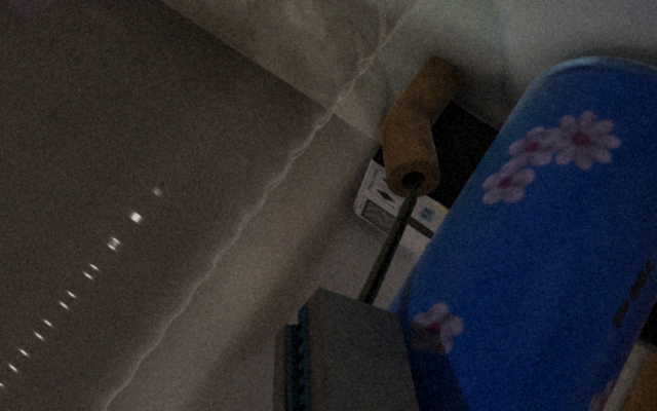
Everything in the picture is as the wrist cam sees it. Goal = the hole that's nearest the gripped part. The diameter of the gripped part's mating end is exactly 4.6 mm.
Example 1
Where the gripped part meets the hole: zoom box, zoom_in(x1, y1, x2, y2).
zoom_in(360, 110, 500, 250)
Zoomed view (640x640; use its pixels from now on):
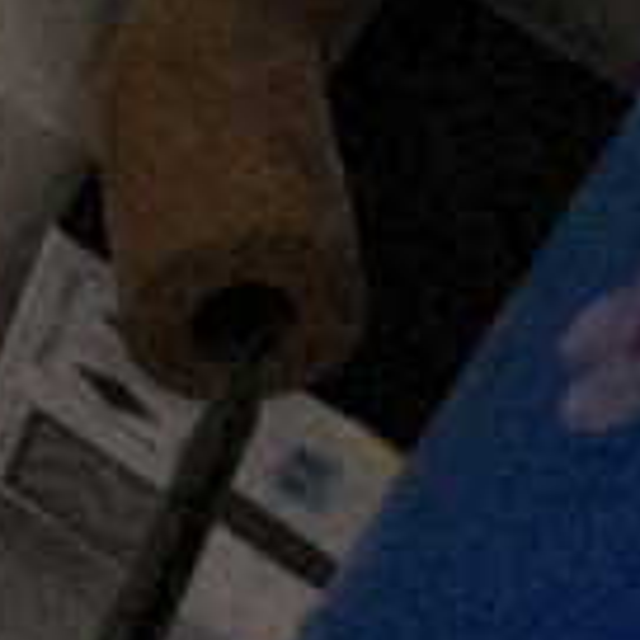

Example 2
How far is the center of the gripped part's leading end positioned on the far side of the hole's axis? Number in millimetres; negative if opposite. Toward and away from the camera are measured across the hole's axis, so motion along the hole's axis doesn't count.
-6

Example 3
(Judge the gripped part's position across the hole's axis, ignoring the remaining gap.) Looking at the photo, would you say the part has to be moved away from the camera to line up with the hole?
Yes

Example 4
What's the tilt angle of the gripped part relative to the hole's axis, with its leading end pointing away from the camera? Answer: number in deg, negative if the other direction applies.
24

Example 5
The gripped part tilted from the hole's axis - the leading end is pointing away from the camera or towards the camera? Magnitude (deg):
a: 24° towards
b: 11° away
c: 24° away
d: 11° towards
c
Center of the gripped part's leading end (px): (266, 334)
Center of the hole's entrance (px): (244, 321)
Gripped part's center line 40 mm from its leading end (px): (163, 565)
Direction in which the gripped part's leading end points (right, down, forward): [0.32, -0.45, 0.84]
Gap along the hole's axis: 7 mm
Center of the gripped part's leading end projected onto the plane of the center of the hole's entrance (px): (256, 274)
